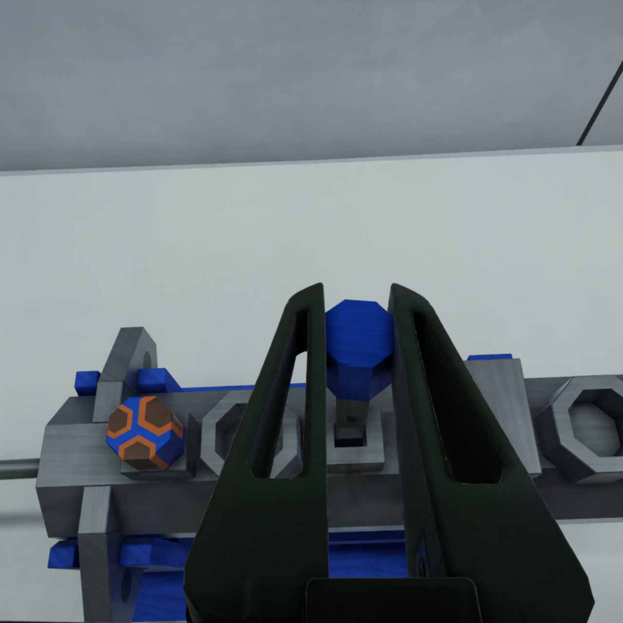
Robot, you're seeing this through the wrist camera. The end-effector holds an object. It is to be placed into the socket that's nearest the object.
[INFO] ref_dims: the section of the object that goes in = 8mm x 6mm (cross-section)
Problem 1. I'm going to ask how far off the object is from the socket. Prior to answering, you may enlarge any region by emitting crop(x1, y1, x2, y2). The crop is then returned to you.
crop(300, 380, 410, 490)
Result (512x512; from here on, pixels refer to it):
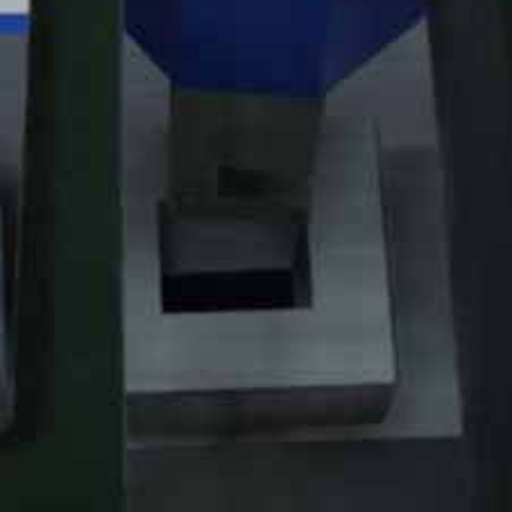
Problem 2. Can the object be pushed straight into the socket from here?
No. Tilt the object's back end 9° toward the bottom of the picture, pivoting on its bottom. Turn it 8° anticlockwise, as seen from its back end. Move the object 3.3 mm toward the bottom of the picture. Then slide it straight in.
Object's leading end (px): [241, 172]
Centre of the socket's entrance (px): [234, 253]
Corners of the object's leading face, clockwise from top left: [175, 117], [315, 130], [309, 228], [166, 215]
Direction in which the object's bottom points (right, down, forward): [0.03, 0.56, 0.83]
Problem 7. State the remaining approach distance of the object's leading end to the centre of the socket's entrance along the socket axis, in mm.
Unclear when looking along the axis: roughly 0 to 10 mm. A look from the side would settle it.
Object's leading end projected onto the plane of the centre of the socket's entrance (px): [238, 197]
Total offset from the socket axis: 3.3 mm
